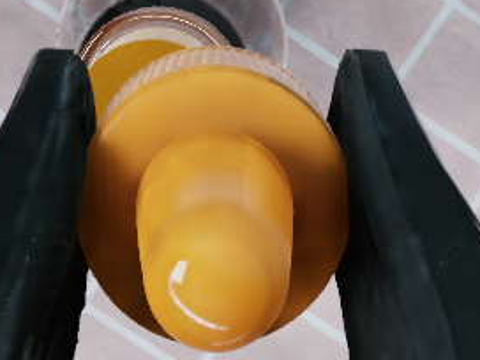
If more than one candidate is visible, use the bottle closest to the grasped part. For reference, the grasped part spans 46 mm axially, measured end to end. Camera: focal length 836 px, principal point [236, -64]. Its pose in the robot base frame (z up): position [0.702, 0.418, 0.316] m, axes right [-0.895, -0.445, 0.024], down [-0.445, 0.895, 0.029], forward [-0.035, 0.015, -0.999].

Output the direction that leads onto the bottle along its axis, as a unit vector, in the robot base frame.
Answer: [0.00, 0.00, -1.00]

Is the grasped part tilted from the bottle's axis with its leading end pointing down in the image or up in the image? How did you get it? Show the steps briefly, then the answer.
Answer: Leading end at [213, 168]
30 mm back along its center line: [213, 235]
If it were straight, that would be at [212, 266]
The difference has a component of 29.8 px up in the image
At about 10.53 px/mm, that's 29.8 / 10.53 = 2.8 mm
Its tail end leans asin(2.8 / 30) = 5° that way, so its leading end points down in the image
Final answer: Down

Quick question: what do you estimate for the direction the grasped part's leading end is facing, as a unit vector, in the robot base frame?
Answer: [-0.04, 0.09, -1.00]

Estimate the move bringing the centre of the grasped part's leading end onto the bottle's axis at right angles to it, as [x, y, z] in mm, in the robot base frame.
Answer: [9.2, 4.4, 0.0]

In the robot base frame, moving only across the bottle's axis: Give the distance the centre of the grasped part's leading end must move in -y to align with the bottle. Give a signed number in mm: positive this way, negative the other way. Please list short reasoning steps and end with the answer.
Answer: Move right ≈ -10.2 mm, along [-0.90, -0.45, 0.00]
Move down in the image ≈ -0.1 mm, along [-0.45, 0.90, 0.00]
y: -10.2 × -0.45 + -0.1 × 0.9 = 4.5 mm
Final answer: -4.5
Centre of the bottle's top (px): [150, 118]
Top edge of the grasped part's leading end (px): [213, 45]
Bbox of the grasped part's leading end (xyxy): [91, 45, 334, 293]
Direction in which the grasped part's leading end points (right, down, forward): [-0.03, 0.07, 1.00]
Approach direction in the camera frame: [-0.02, -0.03, 1.00]

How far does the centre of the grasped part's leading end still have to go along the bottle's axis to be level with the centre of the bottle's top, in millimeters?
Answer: Can't tell exactly when looking along the axis: about 20 to 35 mm. A side view would settle it.
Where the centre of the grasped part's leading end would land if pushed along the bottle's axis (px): [213, 118]
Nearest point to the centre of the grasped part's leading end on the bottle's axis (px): [134, 167]
